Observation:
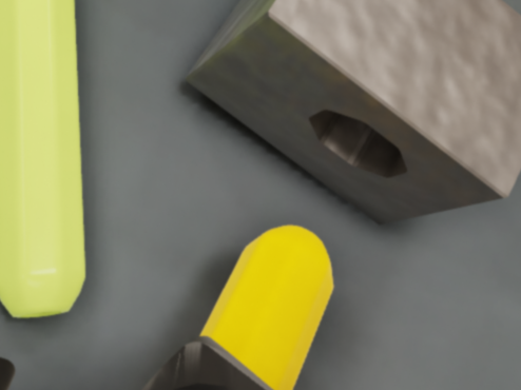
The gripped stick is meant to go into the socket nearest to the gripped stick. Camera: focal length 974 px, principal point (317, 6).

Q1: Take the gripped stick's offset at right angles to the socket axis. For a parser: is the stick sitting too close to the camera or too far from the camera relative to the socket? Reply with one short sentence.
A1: It is too far from the camera.

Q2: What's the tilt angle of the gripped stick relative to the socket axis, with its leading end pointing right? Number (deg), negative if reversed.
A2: -4

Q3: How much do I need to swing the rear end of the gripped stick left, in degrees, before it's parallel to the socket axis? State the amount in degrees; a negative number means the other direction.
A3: 4

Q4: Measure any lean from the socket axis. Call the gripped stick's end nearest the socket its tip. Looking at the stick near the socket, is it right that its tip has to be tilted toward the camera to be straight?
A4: Yes

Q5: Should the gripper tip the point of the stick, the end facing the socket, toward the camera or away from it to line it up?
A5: Toward the camera
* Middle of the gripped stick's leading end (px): (299, 244)
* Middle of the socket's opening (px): (357, 144)
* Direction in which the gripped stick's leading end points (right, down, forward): [0.33, -0.57, 0.76]
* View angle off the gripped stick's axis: 54°
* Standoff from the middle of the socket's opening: 24 mm
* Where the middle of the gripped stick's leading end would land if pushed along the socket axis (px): (355, 147)
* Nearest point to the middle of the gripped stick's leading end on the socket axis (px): (301, 241)
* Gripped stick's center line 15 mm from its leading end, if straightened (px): (261, 310)
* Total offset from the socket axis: 2 mm
